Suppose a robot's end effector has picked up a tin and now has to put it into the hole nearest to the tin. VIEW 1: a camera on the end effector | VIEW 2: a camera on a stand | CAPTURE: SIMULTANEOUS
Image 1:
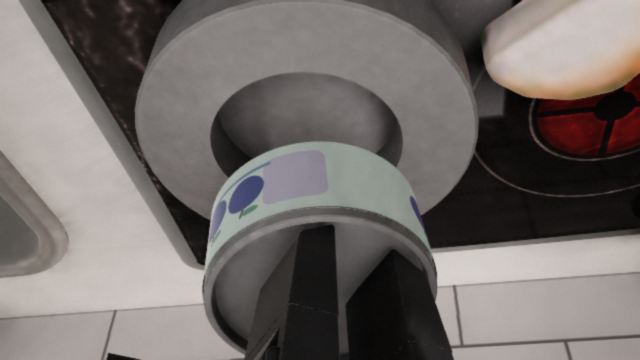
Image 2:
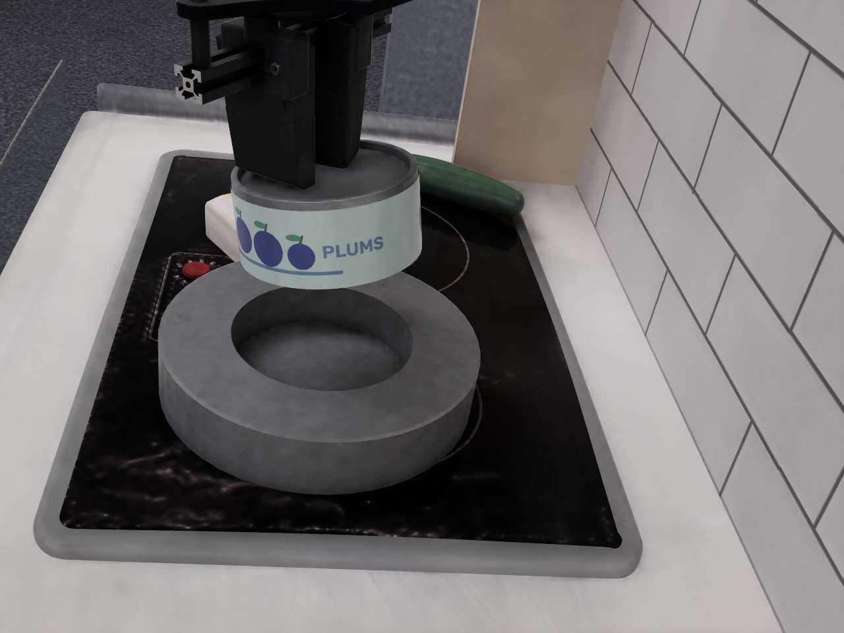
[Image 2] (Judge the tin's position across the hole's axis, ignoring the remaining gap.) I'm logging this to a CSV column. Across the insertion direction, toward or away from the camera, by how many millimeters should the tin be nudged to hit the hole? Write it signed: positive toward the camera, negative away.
4

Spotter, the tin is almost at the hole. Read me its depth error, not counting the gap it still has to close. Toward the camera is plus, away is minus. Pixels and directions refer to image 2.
-4 mm

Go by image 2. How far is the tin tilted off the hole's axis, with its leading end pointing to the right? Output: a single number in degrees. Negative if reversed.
10

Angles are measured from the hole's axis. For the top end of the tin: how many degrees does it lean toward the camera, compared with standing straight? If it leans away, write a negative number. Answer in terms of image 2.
-6°

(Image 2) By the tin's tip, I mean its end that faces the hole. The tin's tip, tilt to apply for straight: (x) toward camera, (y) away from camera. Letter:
y
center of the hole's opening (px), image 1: (306, 148)
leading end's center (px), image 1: (315, 226)
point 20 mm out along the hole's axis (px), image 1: (304, 192)
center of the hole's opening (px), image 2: (323, 333)
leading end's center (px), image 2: (331, 248)
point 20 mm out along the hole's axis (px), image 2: (327, 288)
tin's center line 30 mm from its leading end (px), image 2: (324, 167)
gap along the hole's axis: 34 mm
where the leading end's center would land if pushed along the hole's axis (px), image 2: (323, 327)
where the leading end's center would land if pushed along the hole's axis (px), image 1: (317, 147)

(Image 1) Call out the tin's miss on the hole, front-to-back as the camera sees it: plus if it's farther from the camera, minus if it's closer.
-1 mm

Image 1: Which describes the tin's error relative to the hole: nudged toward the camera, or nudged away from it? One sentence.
It's nudged toward the camera.
